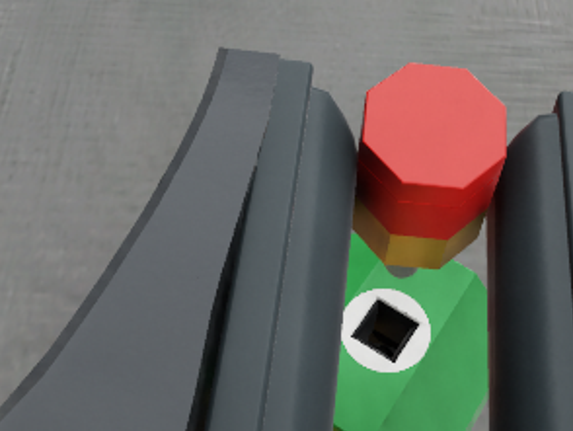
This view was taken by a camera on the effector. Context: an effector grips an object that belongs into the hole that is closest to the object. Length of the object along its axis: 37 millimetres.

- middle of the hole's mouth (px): (385, 329)
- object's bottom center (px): (400, 267)
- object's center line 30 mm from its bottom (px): (427, 154)
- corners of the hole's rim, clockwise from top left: (378, 300), (417, 323), (393, 359), (353, 334)
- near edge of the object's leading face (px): (396, 282)
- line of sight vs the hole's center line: 30°
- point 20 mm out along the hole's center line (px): (404, 252)
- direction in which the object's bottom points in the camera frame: [-0.11, 0.63, 0.77]
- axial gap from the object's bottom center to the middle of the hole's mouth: 11.9 mm
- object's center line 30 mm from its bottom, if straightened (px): (433, 129)
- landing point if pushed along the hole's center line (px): (389, 311)
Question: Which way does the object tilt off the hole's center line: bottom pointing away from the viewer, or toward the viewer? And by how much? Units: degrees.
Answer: away, 7°
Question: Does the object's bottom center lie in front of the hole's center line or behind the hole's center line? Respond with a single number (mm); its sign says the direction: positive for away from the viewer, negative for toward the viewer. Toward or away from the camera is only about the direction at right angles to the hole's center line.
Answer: 2.9
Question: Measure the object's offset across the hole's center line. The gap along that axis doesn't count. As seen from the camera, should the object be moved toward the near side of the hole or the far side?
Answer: near
